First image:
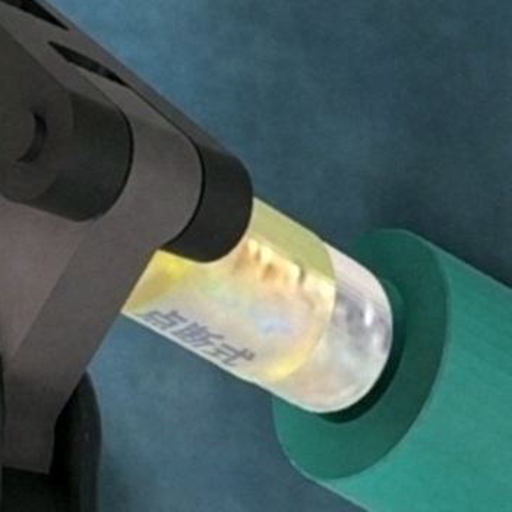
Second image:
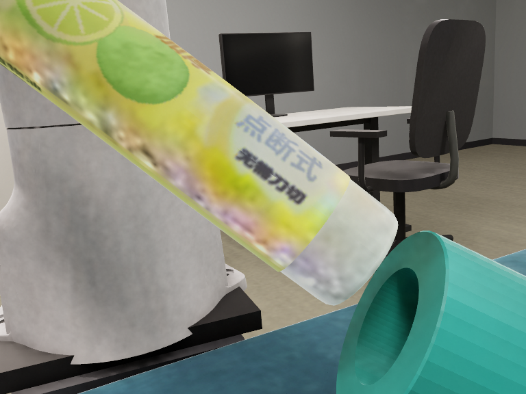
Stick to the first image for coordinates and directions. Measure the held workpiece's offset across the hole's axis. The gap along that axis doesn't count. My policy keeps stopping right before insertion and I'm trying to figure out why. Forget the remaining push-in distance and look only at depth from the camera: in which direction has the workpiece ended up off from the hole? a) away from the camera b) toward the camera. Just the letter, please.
b
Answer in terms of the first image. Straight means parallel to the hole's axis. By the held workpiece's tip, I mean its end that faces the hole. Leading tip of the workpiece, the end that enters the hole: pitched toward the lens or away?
Away
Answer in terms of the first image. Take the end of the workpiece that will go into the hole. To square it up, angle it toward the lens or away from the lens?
Toward the lens
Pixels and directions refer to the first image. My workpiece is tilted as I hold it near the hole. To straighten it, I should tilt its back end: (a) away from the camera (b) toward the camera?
a
